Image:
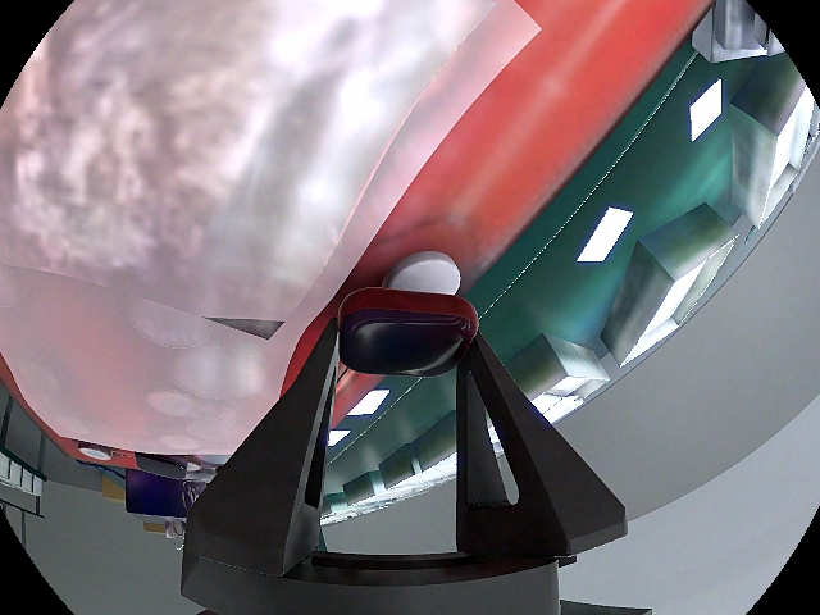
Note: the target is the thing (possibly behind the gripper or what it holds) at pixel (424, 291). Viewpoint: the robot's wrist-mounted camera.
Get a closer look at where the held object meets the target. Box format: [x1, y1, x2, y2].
[270, 170, 520, 420]
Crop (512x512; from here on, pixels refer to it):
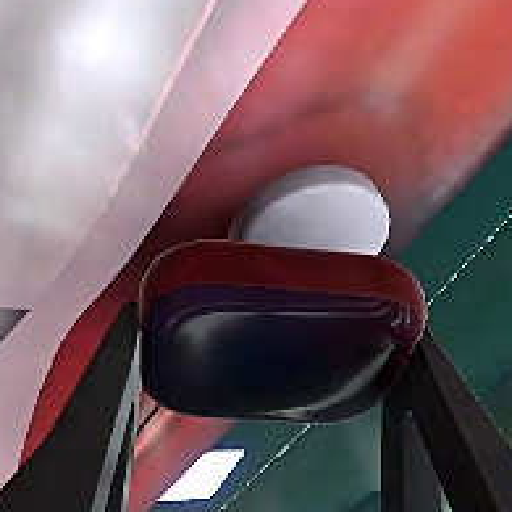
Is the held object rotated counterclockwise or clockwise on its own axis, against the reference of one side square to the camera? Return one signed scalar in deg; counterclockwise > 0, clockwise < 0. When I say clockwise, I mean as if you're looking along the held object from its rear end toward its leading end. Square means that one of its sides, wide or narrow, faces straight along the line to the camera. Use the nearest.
-10
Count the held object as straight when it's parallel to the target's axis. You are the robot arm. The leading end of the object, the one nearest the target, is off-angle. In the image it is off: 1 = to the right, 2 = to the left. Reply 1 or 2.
1
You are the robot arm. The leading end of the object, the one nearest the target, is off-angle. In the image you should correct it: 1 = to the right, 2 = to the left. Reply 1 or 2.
2
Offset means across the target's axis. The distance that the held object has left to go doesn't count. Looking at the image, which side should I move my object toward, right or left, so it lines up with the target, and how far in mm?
Right, 11.0 mm
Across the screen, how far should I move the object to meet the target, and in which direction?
11.0 mm to the right
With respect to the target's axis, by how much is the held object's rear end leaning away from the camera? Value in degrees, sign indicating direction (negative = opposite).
-5
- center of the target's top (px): (315, 248)
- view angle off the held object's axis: 53°
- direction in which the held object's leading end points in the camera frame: [-0.04, -0.77, 0.64]
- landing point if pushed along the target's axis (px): (255, 262)
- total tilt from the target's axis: 15°
